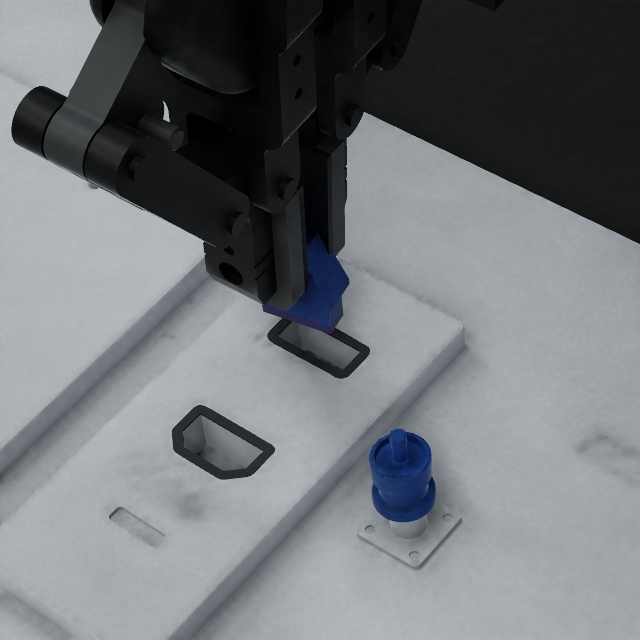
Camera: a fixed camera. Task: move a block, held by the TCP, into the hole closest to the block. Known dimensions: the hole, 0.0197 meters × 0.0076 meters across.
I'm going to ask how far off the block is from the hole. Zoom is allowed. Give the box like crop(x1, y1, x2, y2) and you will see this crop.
crop(210, 220, 380, 390)
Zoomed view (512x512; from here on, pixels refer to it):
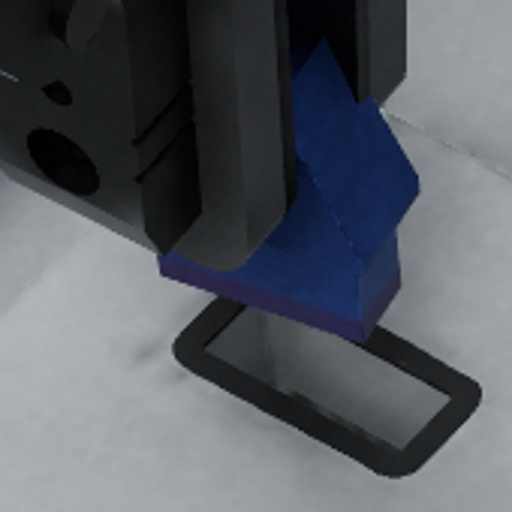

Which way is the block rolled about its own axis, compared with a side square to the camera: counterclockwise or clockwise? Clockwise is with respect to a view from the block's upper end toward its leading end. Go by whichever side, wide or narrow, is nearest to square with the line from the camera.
Clockwise

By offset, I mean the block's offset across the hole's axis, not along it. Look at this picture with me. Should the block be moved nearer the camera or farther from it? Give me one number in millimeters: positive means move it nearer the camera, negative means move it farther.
+1.8 mm

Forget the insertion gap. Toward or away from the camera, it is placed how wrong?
Too far away from the camera

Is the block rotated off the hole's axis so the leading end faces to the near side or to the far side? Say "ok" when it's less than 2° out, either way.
ok

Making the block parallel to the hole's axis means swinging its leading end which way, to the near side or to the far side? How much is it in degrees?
Near side, 1°

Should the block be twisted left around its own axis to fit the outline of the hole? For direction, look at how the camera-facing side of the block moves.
Yes

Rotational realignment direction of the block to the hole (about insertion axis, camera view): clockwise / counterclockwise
clockwise

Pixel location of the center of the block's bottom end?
[280, 281]

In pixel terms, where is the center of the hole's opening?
[327, 371]

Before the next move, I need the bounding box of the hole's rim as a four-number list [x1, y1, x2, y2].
[199, 288, 456, 456]

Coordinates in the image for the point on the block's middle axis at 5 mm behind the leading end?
[274, 239]

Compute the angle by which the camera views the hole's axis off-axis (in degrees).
41°

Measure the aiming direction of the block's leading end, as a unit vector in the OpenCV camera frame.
[0.09, 0.65, 0.76]

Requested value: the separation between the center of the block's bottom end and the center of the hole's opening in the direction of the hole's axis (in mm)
9.2 mm

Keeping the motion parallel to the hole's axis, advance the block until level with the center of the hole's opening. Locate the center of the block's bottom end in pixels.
[290, 358]
